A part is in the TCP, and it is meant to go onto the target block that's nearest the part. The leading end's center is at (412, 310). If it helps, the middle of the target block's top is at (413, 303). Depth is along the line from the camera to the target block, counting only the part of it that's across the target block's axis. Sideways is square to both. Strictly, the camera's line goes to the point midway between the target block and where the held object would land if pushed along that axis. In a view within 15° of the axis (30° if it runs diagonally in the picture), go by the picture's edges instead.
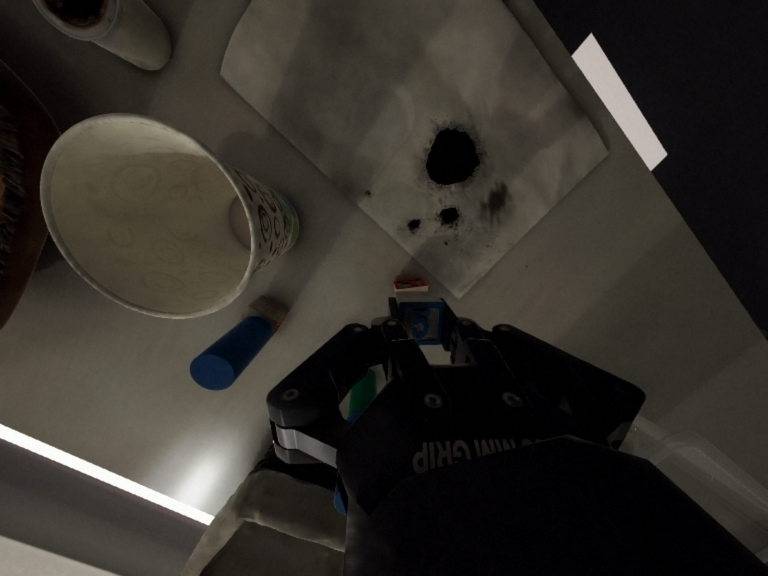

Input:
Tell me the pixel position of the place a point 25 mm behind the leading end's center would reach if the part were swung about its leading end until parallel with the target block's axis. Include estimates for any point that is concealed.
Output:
(418, 324)
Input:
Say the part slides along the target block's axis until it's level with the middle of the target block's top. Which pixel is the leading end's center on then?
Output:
(407, 297)
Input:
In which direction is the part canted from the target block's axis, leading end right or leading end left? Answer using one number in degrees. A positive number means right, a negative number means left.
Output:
-3
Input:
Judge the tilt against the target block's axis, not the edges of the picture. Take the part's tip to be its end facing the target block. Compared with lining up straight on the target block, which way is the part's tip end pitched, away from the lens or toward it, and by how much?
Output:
Away from the lens, 5°
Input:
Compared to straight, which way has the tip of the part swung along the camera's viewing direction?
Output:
Away from the camera
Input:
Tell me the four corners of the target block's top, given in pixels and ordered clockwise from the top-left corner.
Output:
(395, 289), (428, 285), (430, 316), (399, 320)
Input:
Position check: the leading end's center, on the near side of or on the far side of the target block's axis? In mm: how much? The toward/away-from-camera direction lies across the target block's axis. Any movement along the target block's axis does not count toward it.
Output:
Near side, 8 mm
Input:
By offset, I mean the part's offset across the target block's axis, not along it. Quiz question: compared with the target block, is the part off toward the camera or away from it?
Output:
Toward it
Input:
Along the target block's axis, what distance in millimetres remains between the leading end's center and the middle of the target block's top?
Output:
30 mm
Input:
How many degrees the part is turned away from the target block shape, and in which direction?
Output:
8° clockwise
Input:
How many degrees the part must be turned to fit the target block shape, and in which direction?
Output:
8° counterclockwise
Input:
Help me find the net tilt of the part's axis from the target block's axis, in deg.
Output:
6°
